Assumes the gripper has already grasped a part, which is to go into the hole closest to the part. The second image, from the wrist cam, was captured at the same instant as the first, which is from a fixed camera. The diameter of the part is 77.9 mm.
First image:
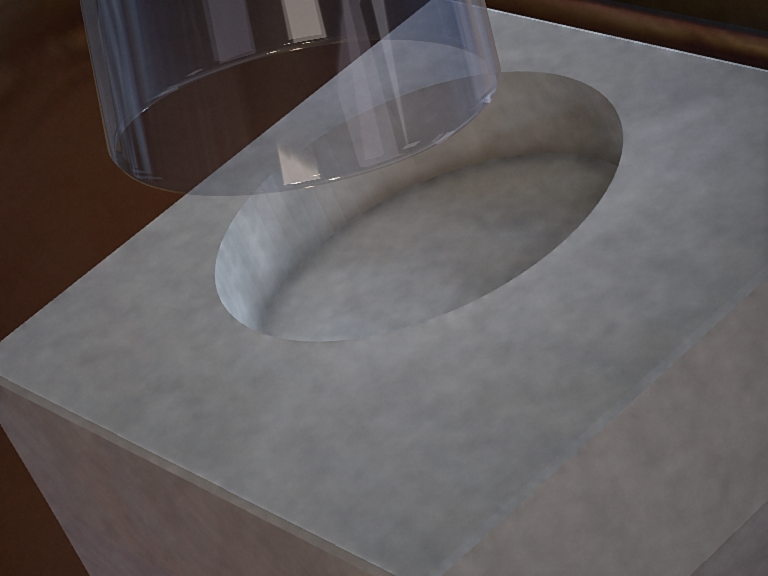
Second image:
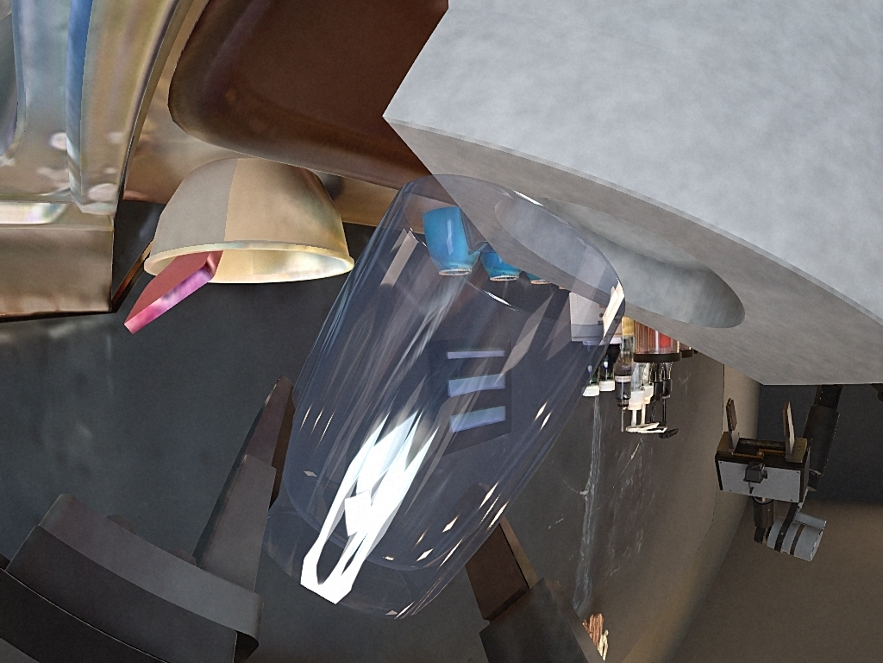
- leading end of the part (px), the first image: (305, 113)
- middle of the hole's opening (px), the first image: (415, 199)
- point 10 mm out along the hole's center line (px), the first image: (395, 157)
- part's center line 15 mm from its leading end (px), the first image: (290, 41)
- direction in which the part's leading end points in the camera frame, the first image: [0.18, 0.89, 0.42]
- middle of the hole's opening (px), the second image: (617, 268)
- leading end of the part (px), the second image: (507, 259)
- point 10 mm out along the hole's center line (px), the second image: (604, 298)
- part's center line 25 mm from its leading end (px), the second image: (469, 328)
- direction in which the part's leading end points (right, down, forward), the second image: [0.49, -0.85, 0.19]
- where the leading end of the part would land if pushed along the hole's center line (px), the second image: (522, 227)
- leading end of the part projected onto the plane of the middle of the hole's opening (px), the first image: (327, 159)
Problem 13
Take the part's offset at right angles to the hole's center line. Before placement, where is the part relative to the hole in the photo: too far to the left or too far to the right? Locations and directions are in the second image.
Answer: It's too far to the left.
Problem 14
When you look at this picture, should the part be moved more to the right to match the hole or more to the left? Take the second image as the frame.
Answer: right
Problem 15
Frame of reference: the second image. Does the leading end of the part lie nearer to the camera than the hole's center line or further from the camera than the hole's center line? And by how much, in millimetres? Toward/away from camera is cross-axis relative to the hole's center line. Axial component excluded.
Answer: further, 3 mm
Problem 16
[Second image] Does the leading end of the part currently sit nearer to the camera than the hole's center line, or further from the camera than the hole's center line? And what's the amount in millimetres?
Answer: further, 3 mm
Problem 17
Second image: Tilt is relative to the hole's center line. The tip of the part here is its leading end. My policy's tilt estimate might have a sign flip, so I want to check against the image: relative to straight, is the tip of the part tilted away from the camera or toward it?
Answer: The tip is tilted away from the camera.
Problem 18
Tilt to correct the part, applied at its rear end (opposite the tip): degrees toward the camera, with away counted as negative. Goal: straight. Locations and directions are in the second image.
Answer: -14°
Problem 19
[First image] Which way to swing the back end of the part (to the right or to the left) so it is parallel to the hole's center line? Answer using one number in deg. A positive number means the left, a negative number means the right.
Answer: 13
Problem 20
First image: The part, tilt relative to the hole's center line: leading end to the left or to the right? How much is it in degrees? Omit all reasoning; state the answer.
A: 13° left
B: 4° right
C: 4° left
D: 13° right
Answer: A
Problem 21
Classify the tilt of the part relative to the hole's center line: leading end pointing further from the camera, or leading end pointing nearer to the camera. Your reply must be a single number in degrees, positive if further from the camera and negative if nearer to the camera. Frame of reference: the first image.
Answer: -6
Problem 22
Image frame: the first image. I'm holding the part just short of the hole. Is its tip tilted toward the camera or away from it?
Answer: Toward the camera.
